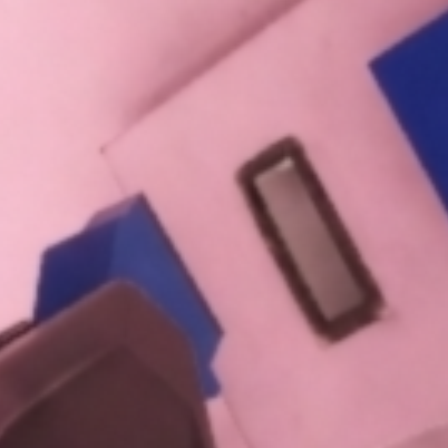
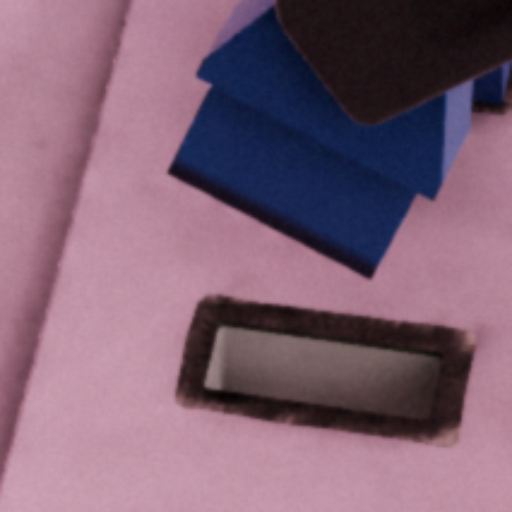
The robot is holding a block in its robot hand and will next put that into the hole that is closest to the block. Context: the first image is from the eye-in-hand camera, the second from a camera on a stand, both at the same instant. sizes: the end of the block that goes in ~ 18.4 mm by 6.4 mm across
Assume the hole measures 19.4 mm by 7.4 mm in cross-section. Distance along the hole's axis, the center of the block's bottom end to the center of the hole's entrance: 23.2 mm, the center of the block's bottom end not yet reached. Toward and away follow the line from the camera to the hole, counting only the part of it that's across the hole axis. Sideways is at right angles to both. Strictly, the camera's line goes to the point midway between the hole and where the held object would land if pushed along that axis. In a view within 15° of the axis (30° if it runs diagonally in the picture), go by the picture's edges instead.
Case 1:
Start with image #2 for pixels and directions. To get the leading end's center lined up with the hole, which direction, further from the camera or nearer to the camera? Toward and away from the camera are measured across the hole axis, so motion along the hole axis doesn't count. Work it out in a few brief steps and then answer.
Image #2: leading end at (279, 207), hole at (323, 370)
Image #1: leading end at (159, 273), hole at (306, 240)
Let g be the gap along the axis, d the offset away from image #2's camera, and s the offset to the right in image #2
s ≈ -3.3 mm
In image #2 it looks 13.2 mm out along the axis: 0.6 g + 0.8 d = 13.2
In image #1 it looks 16.2 mm out along the axis: 0.64 g - 0.73 d - 0.22 s = 16.2
Solving: g = 23.2 mm, d = -0.9 mm
Answer: Further
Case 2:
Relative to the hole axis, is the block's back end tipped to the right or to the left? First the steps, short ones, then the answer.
Leading end at (279, 207)
10 mm back along its center line: (327, 114)
If it were straight, that would be at (278, 128)
The difference has a component of 50.0 px to the right
At about 12.63 px/mm, that's 50.0 / 12.63 = 4.0 mm
Its back end leans asin(4.0 / 10) = 24° that way, so its leading end points to the left
Answer: Right
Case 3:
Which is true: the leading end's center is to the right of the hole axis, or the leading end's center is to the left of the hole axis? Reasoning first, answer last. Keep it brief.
Leading end at (279, 207), hole at (323, 370)
Gap along the axis ≈ 23.2 mm
Pushed straight in, it lands at (283, 378)
Its miss has a component of 39.9 px to the left
Scale that way ≈ 11.94 px/mm
Offset = 39.9 / 11.94 = 3.3 mm
Answer: Left
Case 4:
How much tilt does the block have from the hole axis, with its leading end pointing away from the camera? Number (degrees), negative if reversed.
-14
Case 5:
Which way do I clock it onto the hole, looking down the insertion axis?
Counterclockwise
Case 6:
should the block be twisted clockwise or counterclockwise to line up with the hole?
counterclockwise
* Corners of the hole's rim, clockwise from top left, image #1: (249, 180), (288, 155), (366, 302), (323, 325)
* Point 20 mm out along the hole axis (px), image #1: (199, 286)
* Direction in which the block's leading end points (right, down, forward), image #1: [0.27, -0.28, 0.92]
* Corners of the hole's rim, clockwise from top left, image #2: (218, 319), (445, 351), (429, 421), (201, 388)
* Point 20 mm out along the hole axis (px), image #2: (321, 223)
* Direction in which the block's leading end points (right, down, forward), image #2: [-0.38, 0.70, 0.60]
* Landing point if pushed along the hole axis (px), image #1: (286, 221)
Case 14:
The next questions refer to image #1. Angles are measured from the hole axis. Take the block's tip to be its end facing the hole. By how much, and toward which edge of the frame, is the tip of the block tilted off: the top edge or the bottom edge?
18° toward the top edge
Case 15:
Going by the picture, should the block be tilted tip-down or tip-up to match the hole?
tip-down
